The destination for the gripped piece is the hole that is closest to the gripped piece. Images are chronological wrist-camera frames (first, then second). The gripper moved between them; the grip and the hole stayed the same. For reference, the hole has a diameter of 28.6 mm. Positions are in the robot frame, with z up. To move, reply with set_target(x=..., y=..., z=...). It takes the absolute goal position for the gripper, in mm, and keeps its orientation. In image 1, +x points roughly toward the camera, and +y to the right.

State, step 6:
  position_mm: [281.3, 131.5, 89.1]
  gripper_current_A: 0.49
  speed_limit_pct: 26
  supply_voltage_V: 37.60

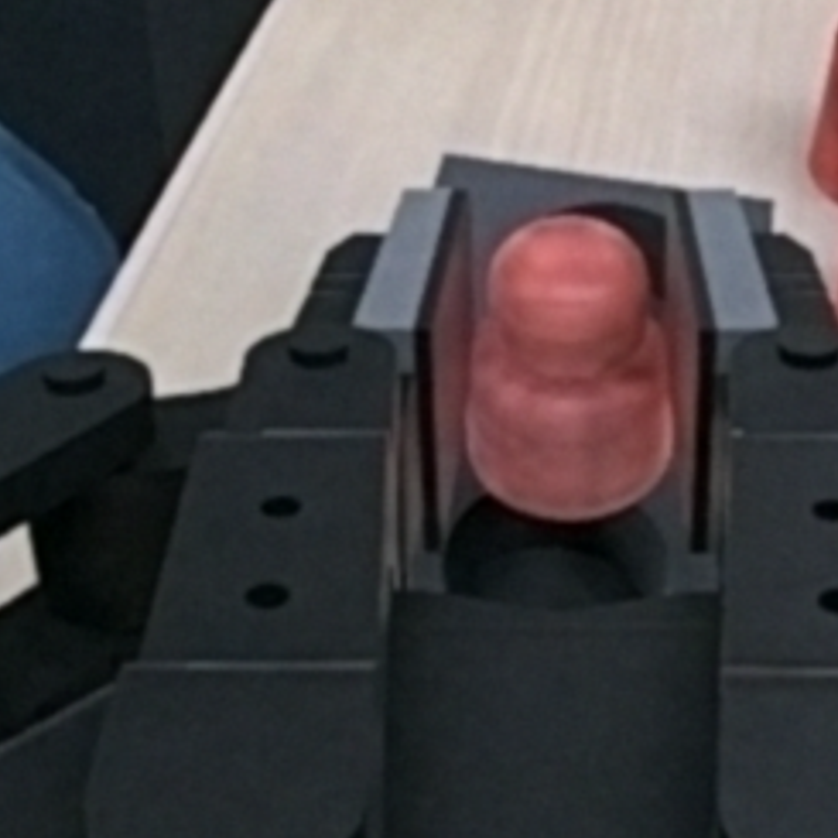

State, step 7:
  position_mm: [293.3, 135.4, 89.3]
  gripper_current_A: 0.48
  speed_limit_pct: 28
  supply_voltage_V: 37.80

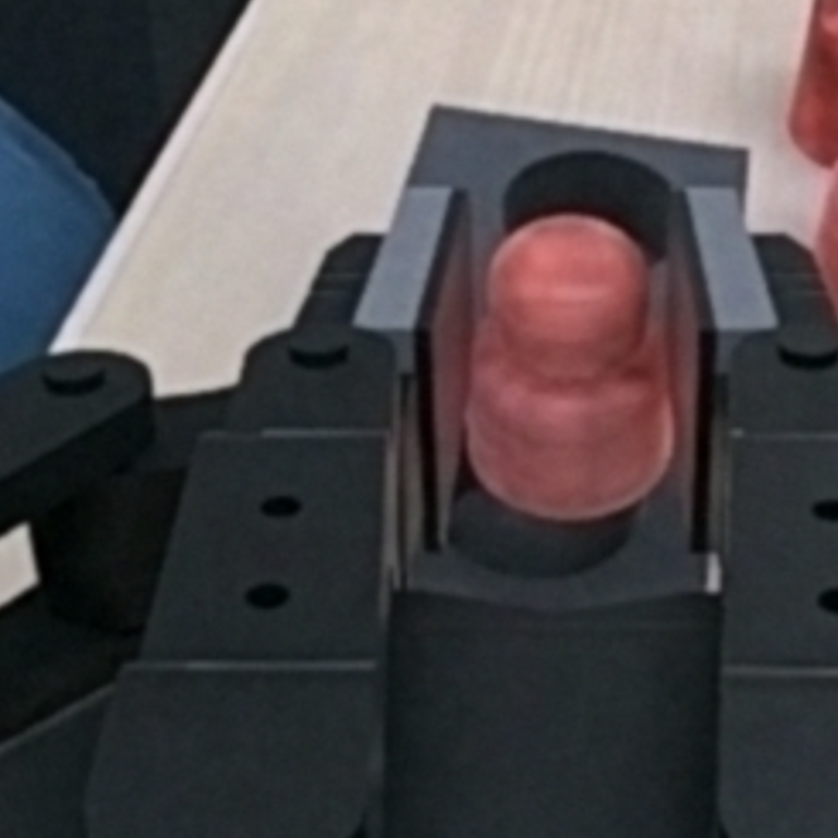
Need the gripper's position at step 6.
[281.3, 131.5, 89.1]

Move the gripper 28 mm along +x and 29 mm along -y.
set_target(x=321.3, y=106.4, z=89.3)
